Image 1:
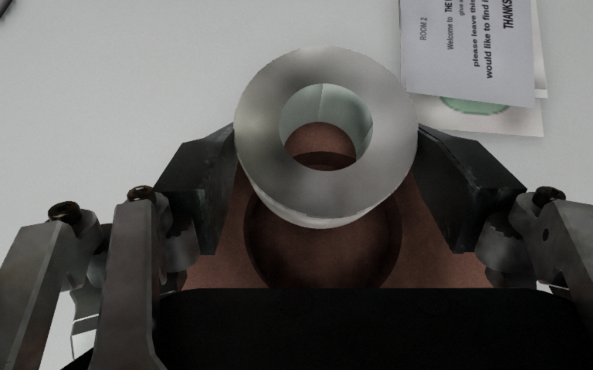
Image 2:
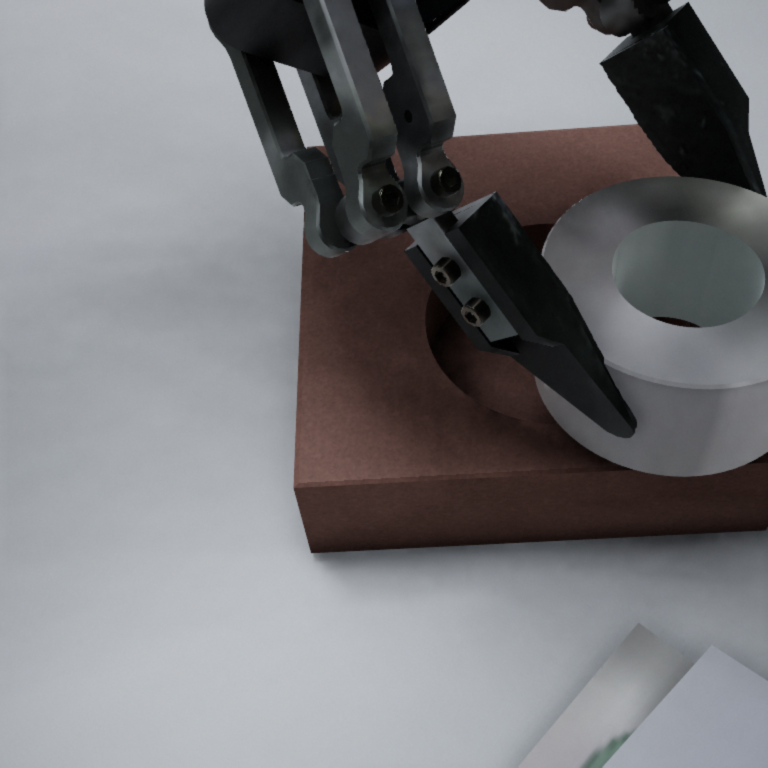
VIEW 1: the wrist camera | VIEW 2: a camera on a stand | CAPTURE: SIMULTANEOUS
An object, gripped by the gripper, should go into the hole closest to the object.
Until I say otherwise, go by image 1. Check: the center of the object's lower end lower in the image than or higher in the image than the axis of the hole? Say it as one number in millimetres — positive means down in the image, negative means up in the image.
-30

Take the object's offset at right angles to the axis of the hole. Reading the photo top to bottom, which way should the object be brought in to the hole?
Toward the bottom

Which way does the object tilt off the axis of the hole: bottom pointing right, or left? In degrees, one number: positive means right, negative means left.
+1
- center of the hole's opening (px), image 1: (323, 226)
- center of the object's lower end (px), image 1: (319, 156)
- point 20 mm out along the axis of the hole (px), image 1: (328, 219)
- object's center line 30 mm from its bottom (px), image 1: (325, 128)
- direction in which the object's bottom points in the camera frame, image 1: [0.00, 0.23, 0.97]
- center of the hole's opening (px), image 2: (556, 316)
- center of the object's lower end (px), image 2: (666, 366)
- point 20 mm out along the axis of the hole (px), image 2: (560, 261)
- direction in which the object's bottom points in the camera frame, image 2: [0.07, 0.61, 0.79]
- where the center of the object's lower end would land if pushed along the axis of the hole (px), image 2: (665, 369)
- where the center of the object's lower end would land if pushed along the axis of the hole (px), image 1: (318, 156)
